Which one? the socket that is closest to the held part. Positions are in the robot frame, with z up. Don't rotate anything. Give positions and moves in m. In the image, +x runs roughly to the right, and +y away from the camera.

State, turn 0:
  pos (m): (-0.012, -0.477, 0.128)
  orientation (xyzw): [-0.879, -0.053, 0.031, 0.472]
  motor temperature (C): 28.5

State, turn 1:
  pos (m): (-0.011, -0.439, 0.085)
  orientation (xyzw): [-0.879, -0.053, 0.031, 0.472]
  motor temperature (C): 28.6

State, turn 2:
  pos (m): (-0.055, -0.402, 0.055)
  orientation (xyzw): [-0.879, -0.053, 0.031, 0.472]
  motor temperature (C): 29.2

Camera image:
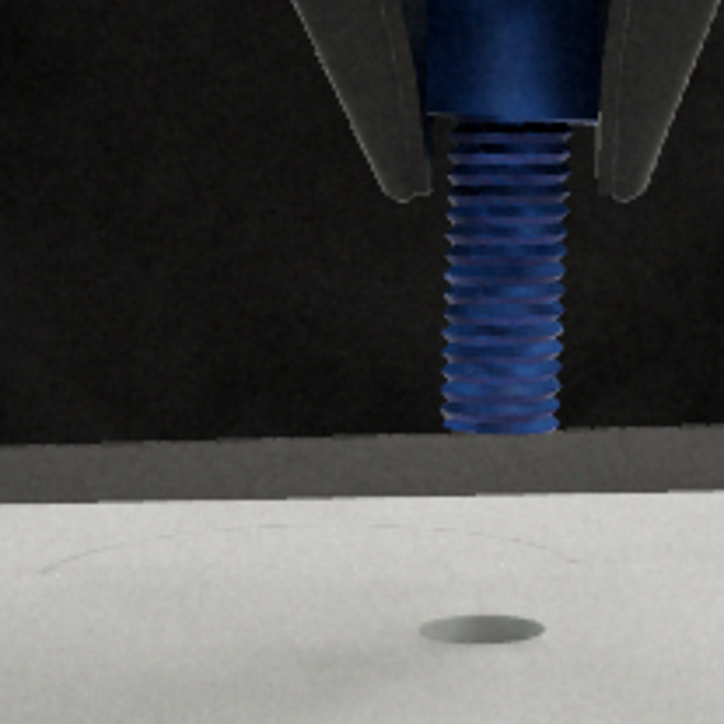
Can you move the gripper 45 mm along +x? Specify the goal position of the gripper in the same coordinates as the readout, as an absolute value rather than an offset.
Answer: (-0.010, -0.402, 0.055)
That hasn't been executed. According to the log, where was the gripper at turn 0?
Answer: (-0.012, -0.477, 0.128)
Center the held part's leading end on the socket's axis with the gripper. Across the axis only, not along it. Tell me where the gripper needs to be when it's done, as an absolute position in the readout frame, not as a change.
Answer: (-0.057, -0.398, 0.055)
